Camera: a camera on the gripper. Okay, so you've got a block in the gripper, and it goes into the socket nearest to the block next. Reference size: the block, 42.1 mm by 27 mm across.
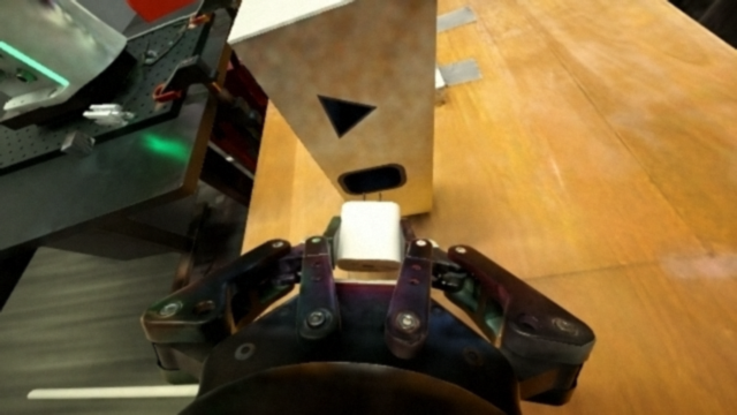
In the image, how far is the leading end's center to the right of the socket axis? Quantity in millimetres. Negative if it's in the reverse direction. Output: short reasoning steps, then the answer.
Leading end at [372, 193], socket at [372, 181]
Gap along the axis ≈ 15.8 mm
Pushed straight in, it lands at [370, 176]
Its miss has a component of 1.7 px to the left
Scale that way ≈ 1.21 px/mm
Offset = 1.7 / 1.21 = 1.4 mm
Answer: -1.4

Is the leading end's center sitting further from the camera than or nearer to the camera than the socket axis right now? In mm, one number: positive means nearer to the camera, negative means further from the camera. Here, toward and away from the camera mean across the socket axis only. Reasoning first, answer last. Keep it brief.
Leading end at [372, 193], socket at [372, 181]
Gap along the axis ≈ 15.8 mm
Pushed straight in, it lands at [370, 176]
Its miss has a component of 4.3 px nearer to the camera
Scale that way ≈ 0.67 px/mm
Offset = 4.3 / 0.67 = 6.4 mm
Answer: +6.4

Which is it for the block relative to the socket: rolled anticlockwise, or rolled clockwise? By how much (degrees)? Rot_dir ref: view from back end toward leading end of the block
Clockwise, 10°

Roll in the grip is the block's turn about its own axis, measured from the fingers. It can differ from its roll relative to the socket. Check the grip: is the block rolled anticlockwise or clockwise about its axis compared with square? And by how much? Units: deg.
Anticlockwise, 3°

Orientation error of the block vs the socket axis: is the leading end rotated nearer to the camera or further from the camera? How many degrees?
Further, 6°

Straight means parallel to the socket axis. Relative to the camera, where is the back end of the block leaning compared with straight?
Toward the camera

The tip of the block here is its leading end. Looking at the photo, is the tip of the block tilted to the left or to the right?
To the right.

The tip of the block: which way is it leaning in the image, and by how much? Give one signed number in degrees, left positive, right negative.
-7°

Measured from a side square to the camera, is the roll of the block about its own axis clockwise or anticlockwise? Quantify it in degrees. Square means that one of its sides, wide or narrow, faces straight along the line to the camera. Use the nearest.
Anticlockwise, 5°

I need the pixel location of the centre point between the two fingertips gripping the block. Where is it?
[369, 228]

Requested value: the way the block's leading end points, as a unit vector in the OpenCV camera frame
[0.05, -0.85, 0.53]

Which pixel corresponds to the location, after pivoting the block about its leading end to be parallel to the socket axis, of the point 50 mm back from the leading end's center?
[377, 257]
